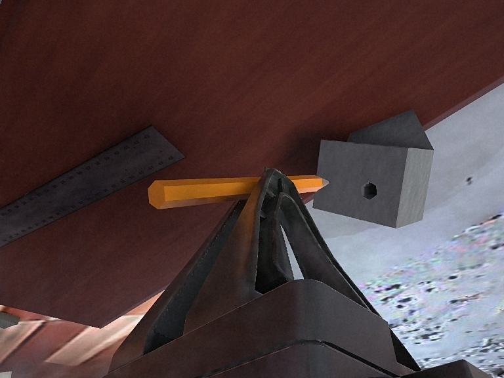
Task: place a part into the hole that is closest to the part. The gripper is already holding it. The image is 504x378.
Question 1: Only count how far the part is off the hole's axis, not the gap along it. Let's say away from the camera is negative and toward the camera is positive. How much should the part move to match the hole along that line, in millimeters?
+7.0 mm

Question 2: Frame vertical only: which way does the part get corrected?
Toward the bottom

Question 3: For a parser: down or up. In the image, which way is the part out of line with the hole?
up

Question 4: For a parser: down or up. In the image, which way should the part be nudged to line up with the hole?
down

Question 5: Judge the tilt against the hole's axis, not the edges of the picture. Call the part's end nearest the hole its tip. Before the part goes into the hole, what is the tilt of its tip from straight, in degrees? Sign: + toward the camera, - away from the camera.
-6°

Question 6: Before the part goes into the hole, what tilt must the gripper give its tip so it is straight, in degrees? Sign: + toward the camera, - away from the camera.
+6°

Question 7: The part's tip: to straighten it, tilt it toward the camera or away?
Toward, by 6°.
